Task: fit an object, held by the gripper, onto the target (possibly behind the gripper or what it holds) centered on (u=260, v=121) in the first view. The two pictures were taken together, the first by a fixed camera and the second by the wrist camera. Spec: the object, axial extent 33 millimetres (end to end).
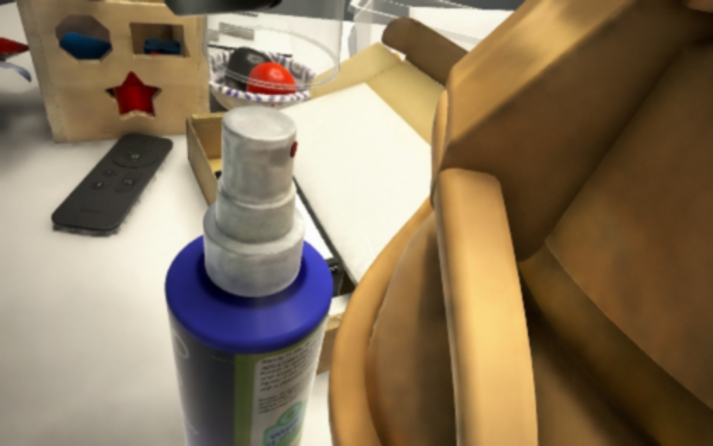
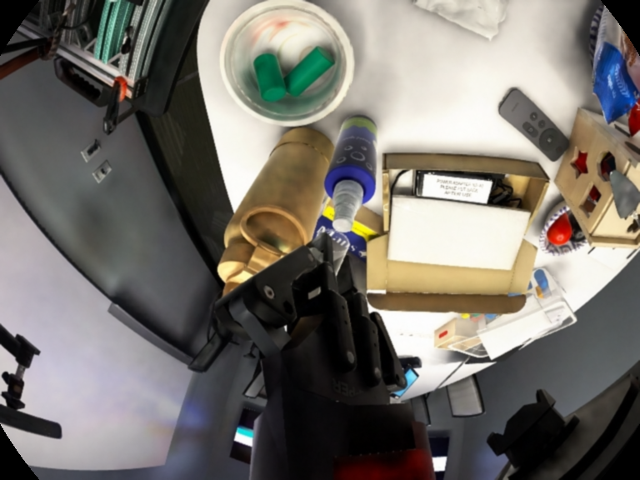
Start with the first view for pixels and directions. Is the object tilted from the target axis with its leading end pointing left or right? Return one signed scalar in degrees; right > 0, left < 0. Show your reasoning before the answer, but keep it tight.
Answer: Leading end at (273, 57)
10 mm back along its center line: (277, 5)
If it were straight, that would be at (276, 4)
The difference has a component of 0.7 px right
At about 5.41 px/mm, that's 0.7 / 5.41 = 0.1 mm
Its back end leans asin(0.1 / 10) = 1° that way, so its leading end points left
So: -1
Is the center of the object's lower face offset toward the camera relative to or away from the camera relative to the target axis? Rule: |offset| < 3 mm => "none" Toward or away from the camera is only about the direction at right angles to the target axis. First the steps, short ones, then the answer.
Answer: The first view: leading end at (273, 57), target at (260, 121)
The second view: leading end at (332, 240), target at (342, 225)
Let g be the gap along the axis, d the offset away from the first view's camera, and s the offset to the right in the first view
s ≈ 2.0 mm
In the first view it looks 13.1 mm out along the axis: 0.9 g + 0.44 d = 13.1
In the second view it looks -5.2 mm across the axis (right is positive): 0.99 d - 0.11 s = -5.2
Solving: g = 17.0 mm, d = -5.0 mm
So: toward
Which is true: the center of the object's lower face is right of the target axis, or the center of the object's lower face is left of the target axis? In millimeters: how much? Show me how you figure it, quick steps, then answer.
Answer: Leading end at (273, 57), target at (260, 121)
Gap along the axis ≈ 17.1 mm
Pushed straight on, it lands at (268, 132)
Its miss has a component of 8.8 px right
Scale that way ≈ 4.4 px/mm
Offset = 8.8 / 4.4 = 2.0 mm
So: right, 2.0 mm
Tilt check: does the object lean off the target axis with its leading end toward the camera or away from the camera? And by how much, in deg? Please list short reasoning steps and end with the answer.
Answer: Leading end at (273, 57)
10 mm back along its center line: (277, 5)
If it were straight, that would be at (276, 4)
The difference has a component of 1.2 px toward the camera
At about 1.3 px/mm, that's 1.2 / 1.3 = 0.9 mm
Its back end leans asin(0.9 / 10) = 5° that way, so its leading end points away from the camera
So: away, 5 degrees
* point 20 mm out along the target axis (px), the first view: (264, 33)
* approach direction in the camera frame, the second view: [0.20, -0.75, 0.63]
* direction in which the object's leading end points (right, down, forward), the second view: [0.29, -0.73, 0.61]
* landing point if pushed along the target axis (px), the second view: (336, 225)
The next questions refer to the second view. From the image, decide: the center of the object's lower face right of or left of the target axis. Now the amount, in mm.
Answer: left, 5.2 mm
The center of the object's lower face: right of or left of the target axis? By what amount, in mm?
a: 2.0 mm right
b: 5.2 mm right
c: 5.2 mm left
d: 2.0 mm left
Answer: c
